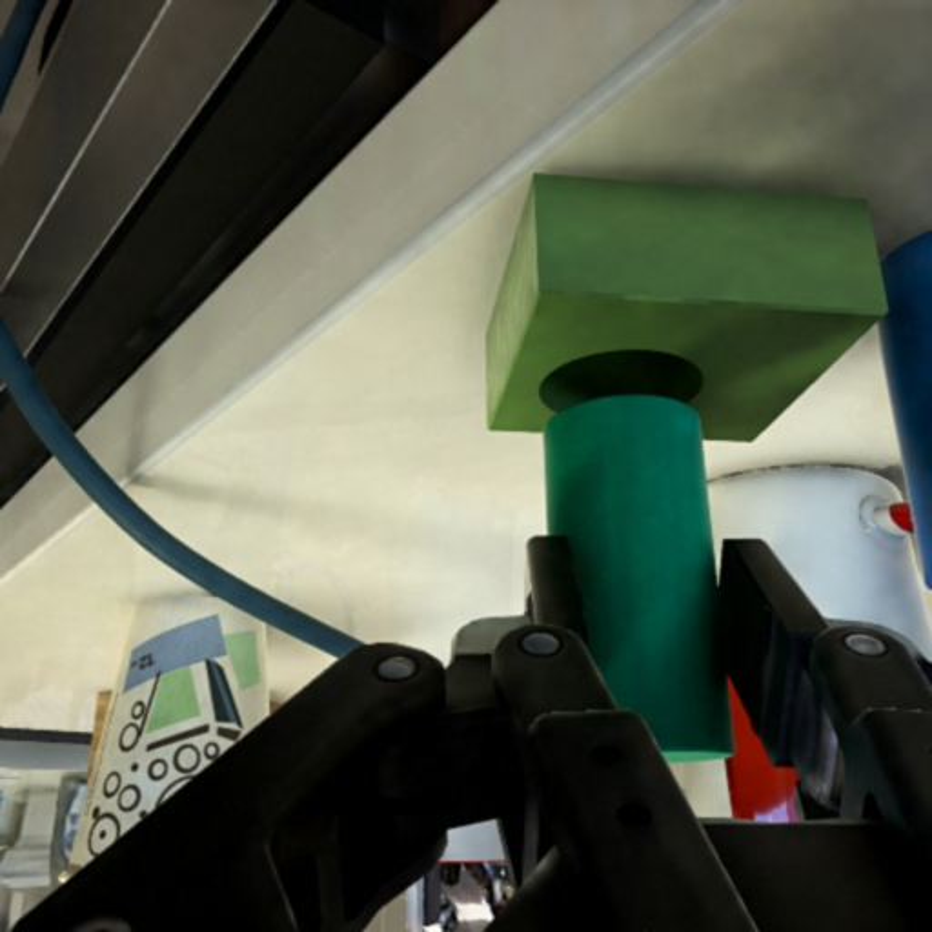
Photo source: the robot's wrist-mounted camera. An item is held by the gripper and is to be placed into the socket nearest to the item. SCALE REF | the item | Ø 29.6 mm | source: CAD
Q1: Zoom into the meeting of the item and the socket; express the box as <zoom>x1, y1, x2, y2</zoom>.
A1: <zoom>380, 330, 890, 840</zoom>
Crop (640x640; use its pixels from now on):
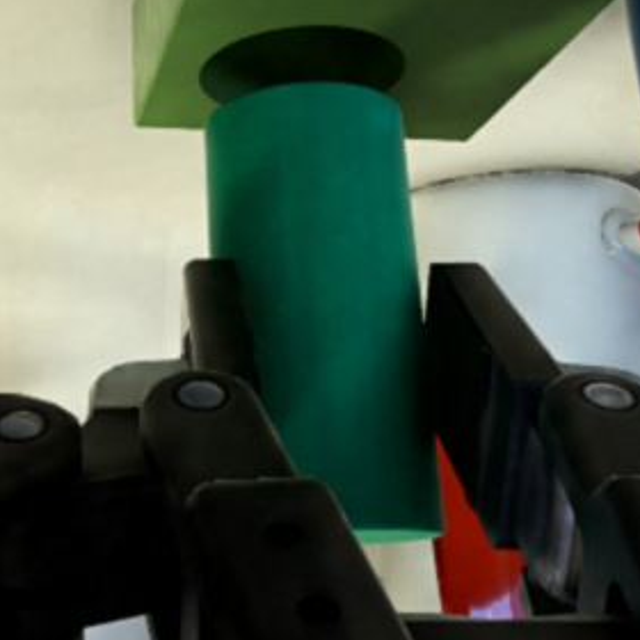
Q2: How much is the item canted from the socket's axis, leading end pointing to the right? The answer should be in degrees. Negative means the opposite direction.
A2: 0
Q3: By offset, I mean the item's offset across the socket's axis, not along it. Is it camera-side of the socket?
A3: No.
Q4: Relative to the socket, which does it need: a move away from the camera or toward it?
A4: toward
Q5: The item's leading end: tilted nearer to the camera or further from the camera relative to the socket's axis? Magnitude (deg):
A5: 1° nearer
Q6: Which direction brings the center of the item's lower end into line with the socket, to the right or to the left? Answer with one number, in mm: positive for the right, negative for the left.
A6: 0.5
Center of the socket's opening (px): (301, 74)
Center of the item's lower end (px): (301, 121)
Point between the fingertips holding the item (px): (319, 327)
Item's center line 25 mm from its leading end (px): (313, 280)
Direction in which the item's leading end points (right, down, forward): [-0.01, -0.93, 0.36]
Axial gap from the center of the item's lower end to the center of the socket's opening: 5.4 mm
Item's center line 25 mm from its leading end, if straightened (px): (313, 280)
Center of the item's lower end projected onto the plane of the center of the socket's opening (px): (299, 89)
